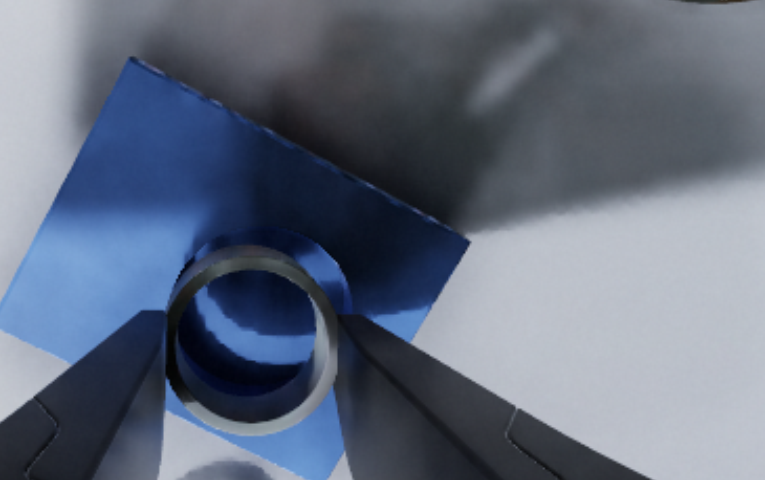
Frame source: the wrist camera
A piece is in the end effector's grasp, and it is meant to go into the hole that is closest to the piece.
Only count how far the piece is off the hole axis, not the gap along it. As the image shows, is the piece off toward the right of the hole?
No

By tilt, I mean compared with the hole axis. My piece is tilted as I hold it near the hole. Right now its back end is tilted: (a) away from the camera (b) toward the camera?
b

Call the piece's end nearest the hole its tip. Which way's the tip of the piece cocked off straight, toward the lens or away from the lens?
Away

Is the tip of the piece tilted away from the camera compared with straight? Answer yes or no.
yes
